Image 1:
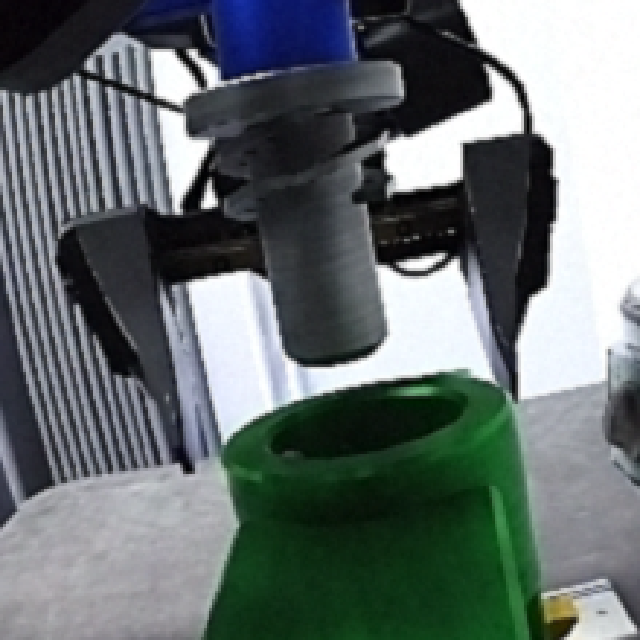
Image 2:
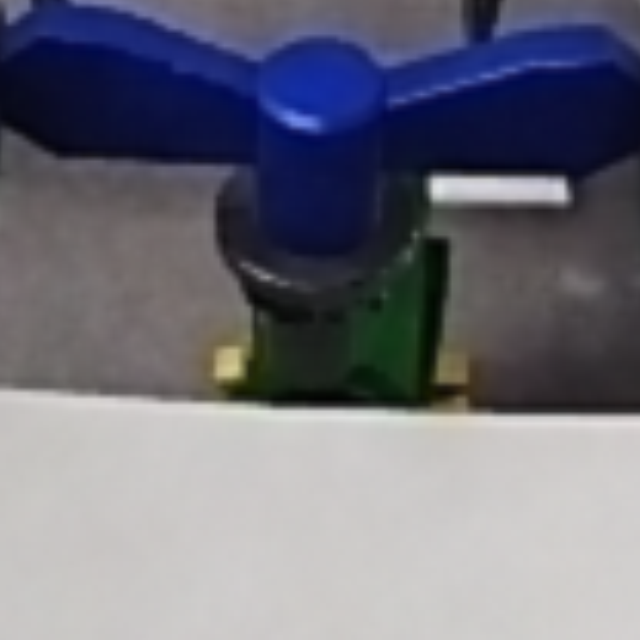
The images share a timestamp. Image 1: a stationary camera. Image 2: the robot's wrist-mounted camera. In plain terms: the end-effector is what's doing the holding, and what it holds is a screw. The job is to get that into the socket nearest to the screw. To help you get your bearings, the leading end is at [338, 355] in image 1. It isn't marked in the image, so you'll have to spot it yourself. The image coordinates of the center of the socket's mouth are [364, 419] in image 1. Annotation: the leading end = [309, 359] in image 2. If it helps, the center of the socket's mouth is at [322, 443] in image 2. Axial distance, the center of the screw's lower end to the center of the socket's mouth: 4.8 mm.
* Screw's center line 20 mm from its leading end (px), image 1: [305, 177]
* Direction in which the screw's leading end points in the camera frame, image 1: [0.15, 0.98, 0.13]
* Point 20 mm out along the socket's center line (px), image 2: [328, 353]
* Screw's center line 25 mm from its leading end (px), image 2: [315, 239]
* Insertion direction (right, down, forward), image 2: [-0.06, 0.78, 0.63]
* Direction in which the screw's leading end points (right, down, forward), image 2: [-0.06, 0.76, 0.64]
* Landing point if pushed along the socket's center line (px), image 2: [308, 380]
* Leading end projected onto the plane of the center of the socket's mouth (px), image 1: [347, 396]
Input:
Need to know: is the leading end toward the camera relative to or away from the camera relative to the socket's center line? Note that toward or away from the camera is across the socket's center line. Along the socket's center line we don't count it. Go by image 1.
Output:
Away
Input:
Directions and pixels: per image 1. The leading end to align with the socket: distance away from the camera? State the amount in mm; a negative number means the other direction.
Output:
-11
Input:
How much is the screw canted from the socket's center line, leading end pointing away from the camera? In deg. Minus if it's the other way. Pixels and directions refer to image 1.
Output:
1
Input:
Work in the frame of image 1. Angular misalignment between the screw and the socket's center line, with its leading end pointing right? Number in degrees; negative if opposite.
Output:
0
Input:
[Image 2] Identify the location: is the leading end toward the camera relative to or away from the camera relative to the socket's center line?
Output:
Away
